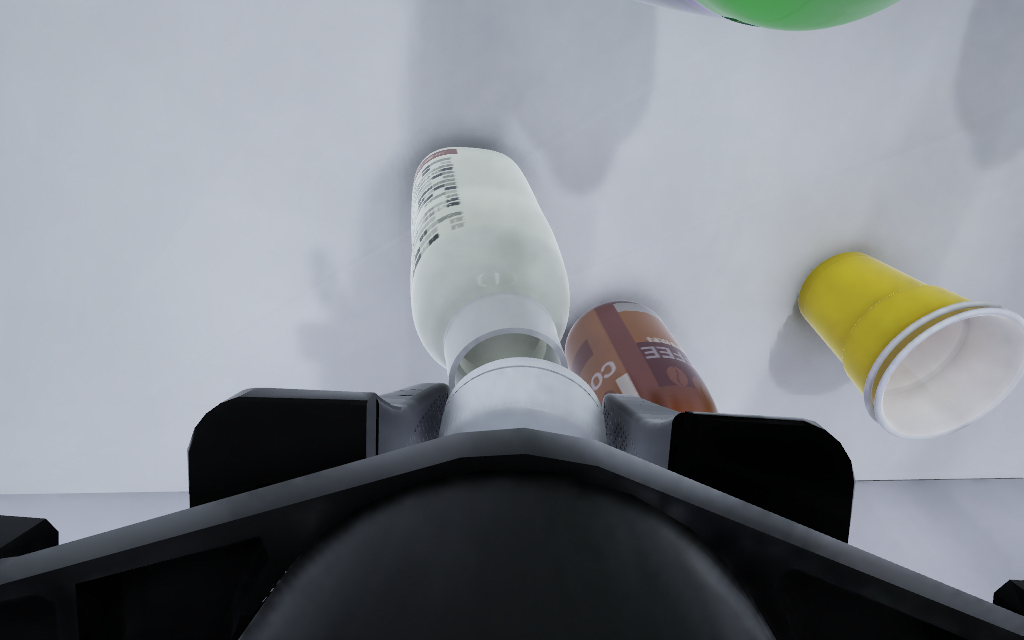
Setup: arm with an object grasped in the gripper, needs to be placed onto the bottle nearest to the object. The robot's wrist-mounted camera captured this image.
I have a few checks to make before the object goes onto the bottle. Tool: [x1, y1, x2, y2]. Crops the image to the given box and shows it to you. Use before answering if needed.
[370, 290, 620, 540]
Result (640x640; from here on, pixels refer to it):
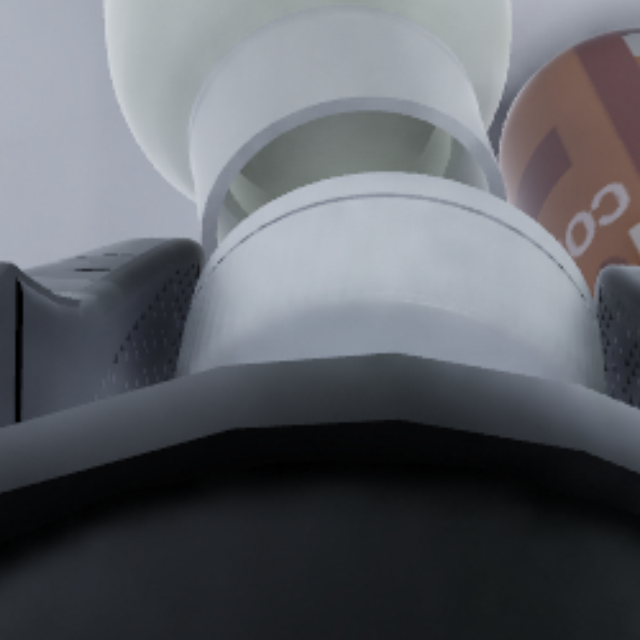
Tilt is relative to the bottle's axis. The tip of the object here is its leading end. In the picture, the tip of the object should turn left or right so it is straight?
left
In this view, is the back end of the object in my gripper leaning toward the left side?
Yes
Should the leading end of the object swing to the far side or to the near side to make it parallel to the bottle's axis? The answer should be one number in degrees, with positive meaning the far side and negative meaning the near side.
-6
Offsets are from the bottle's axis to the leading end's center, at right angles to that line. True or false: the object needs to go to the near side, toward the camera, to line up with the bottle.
False
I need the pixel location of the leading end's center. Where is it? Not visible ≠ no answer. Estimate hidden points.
(392, 349)
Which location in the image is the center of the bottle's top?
(356, 227)
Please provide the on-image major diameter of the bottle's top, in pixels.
309 px
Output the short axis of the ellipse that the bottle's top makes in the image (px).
245 px
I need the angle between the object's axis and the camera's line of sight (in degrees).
38°
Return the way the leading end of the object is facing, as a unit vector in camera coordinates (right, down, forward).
[0.06, -0.46, 0.89]
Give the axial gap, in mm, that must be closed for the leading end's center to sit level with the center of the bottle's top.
22.7 mm
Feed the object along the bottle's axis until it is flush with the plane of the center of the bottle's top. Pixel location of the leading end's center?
(358, 207)
